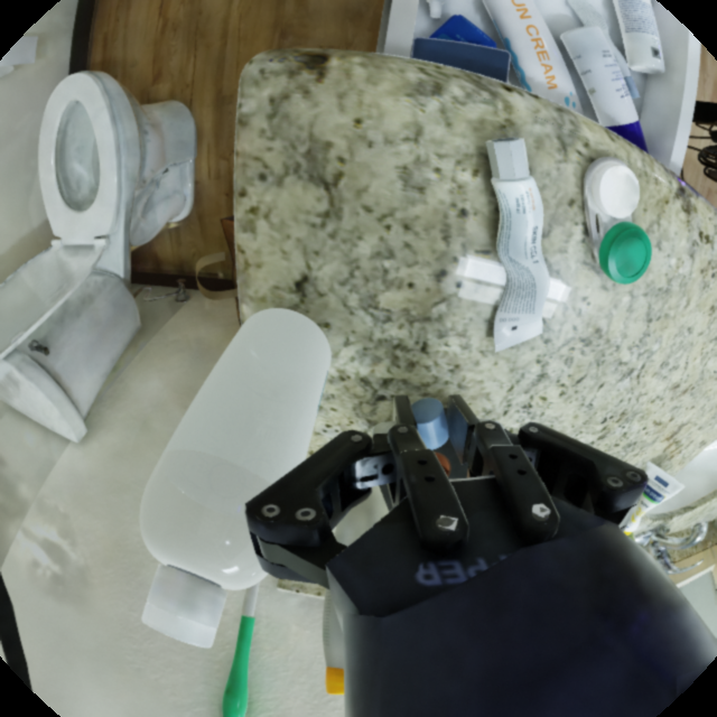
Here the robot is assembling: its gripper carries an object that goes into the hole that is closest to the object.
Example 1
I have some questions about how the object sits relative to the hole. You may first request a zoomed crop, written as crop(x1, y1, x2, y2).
crop(360, 380, 480, 500)
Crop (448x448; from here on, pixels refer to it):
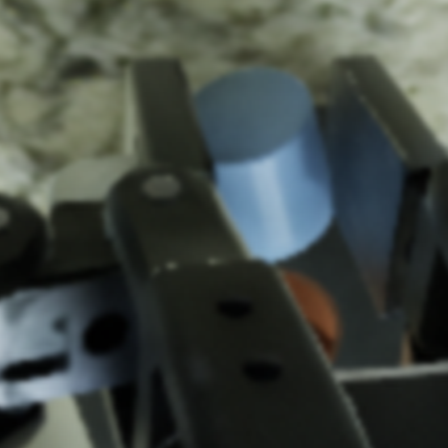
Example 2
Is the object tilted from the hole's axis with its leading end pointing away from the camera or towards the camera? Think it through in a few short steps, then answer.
If it were straight, the object would be seen about 38° from end-on
It's seen about 45° from end-on
Its tail end leans 45 - 38 = 7° away from the camera, so its leading end points towards the camera
=> towards
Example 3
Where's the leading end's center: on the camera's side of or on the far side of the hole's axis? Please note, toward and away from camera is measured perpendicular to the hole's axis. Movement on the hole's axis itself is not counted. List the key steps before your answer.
Leading end at (267, 211), hole at (263, 335)
Gap along the axis ≈ 17.1 mm
Pushed straight in, it lands at (280, 275)
Its miss has a component of 54.2 px away from the camera
Scale that way ≈ 5.24 px/mm
Offset = 54.2 / 5.24 = 10.3 mm
=> far side
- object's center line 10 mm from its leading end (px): (254, 163)
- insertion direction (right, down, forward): [0.29, 0.77, 0.57]
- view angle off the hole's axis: 32 degrees
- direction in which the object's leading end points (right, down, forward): [0.32, 0.83, 0.46]
